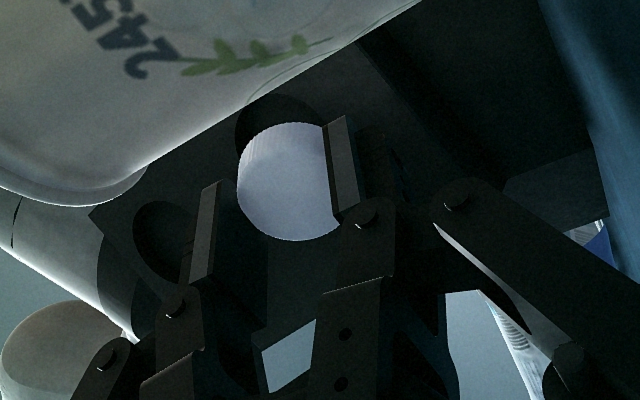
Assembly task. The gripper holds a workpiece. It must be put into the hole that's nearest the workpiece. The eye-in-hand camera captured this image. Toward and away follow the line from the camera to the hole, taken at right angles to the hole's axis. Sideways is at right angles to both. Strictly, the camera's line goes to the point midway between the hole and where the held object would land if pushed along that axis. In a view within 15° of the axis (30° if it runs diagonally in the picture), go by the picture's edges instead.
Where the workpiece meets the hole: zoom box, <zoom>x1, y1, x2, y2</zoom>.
<zoom>170, 0, 490, 320</zoom>
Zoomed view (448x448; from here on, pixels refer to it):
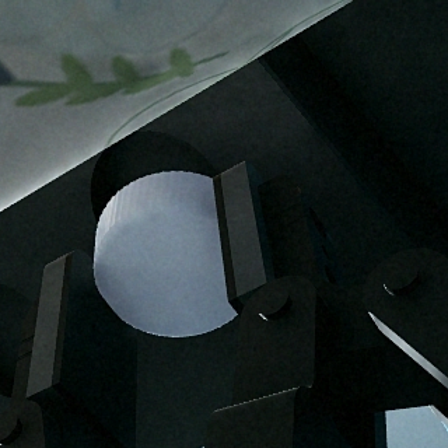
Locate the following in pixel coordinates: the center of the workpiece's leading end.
(176, 240)
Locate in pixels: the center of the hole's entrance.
(158, 206)
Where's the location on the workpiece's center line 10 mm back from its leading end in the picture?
(176, 270)
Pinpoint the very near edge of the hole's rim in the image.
(209, 162)
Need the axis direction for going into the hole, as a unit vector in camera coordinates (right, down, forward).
[0.40, -0.40, 0.82]
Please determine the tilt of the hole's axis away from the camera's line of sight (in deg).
34°
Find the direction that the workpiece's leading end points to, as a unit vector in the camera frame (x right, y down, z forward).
[-0.02, -0.59, 0.81]
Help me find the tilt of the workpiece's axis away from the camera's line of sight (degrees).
34°
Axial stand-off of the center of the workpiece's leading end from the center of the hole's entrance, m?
0.018 m
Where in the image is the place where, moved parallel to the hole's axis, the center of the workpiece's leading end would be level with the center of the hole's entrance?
(213, 208)
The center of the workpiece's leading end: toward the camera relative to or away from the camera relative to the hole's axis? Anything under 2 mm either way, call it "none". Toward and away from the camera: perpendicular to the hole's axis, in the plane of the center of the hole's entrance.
Toward
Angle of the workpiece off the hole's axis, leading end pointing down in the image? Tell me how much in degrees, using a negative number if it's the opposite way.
-24
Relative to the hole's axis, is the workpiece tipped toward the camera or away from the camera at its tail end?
Toward
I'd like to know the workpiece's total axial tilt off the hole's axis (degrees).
26°
